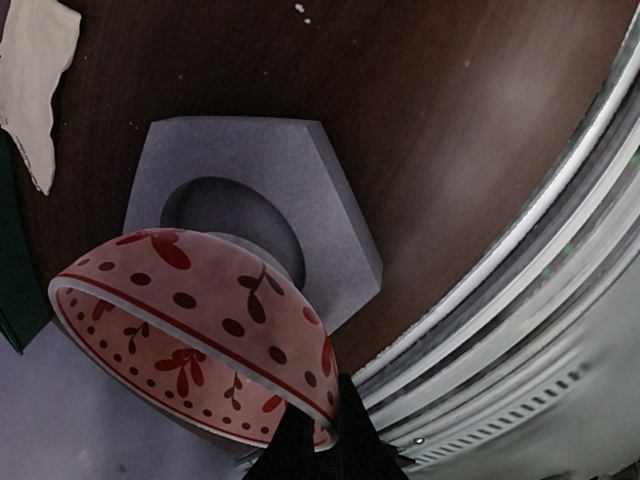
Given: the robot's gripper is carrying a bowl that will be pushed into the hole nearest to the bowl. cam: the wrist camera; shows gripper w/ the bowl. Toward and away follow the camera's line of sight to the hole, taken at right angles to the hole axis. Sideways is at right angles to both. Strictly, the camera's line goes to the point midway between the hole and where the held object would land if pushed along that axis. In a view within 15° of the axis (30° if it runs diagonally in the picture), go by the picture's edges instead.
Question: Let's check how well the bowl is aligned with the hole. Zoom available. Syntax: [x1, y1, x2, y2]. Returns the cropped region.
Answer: [80, 90, 470, 480]
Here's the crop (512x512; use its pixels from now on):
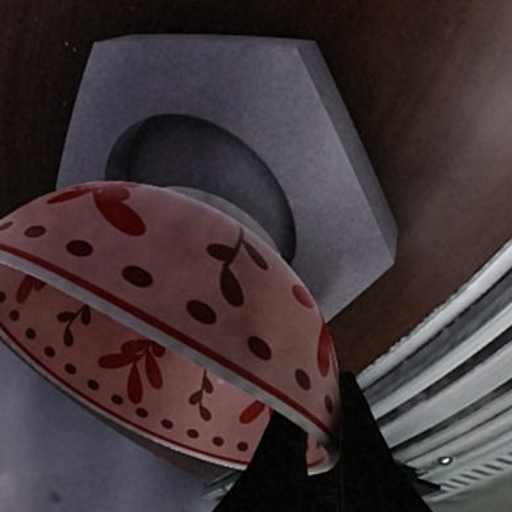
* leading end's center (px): (205, 252)
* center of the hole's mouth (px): (189, 222)
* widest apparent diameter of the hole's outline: 219 px
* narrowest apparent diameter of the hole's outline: 160 px
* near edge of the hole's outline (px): (251, 148)
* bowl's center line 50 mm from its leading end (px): (137, 380)
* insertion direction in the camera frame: [0.23, -0.45, 0.86]
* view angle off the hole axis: 44°
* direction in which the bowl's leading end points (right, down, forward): [0.22, -0.62, 0.75]
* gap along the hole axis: 7.5 mm
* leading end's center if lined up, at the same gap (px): (178, 233)
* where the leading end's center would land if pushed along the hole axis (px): (214, 240)
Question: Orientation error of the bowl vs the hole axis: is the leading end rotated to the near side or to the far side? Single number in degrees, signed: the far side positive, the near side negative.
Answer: -8
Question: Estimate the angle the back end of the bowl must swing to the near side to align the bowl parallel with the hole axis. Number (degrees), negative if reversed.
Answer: 8
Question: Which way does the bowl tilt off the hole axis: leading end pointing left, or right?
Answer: left
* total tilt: 12°
